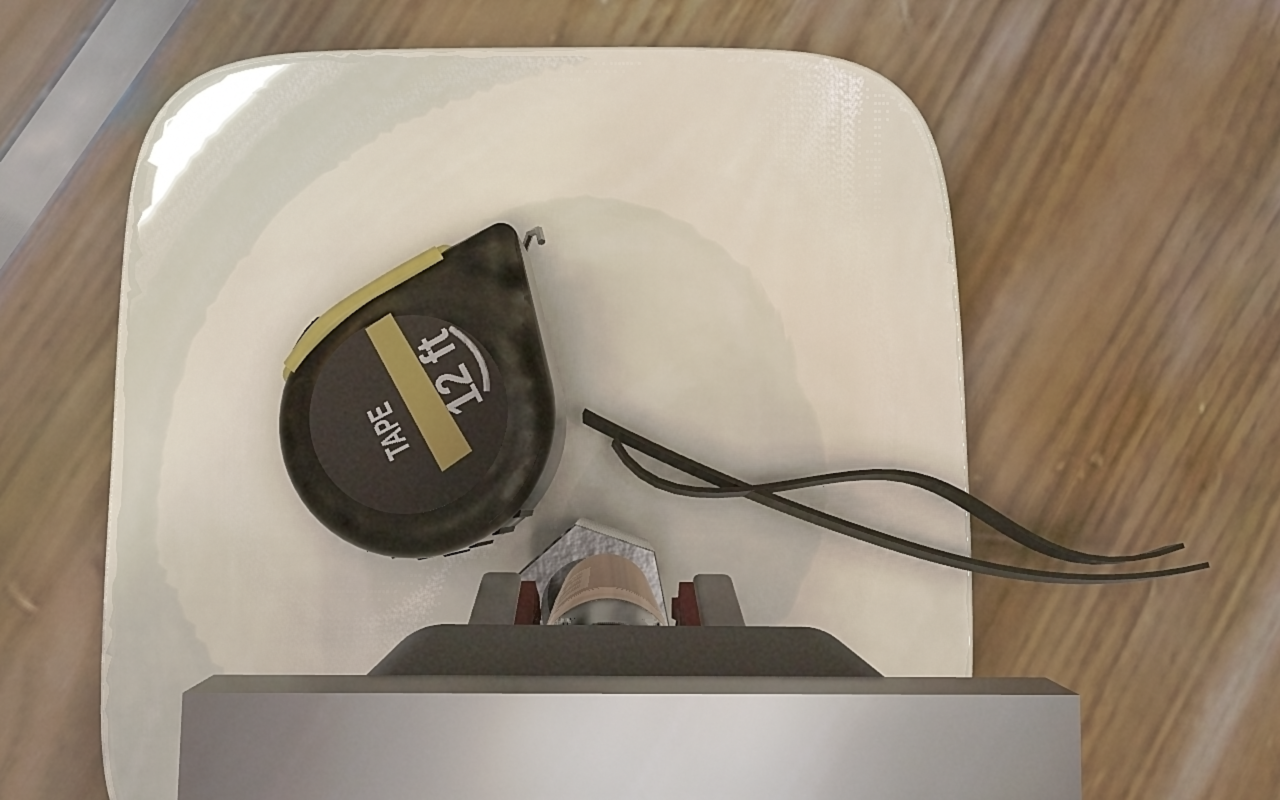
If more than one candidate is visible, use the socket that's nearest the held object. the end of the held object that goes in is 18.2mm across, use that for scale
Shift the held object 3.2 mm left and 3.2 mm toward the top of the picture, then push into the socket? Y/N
No. That move goes the wrong way. Move the held object 3.2 mm left and 3.2 mm toward the bottom of the picture. Then guide it straight in.
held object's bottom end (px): [605, 598]
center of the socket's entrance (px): [591, 608]
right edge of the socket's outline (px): [641, 608]
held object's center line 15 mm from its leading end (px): [606, 611]
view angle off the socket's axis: 8 deg
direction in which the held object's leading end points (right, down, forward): [-0.04, 0.08, 1.00]
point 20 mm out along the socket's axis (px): [588, 624]
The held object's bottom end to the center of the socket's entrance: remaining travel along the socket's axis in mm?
Hard to tell when looking along the axis: roughly 3 to 22 mm. A side view would help.
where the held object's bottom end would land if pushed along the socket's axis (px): [606, 592]
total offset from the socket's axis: 4.5 mm
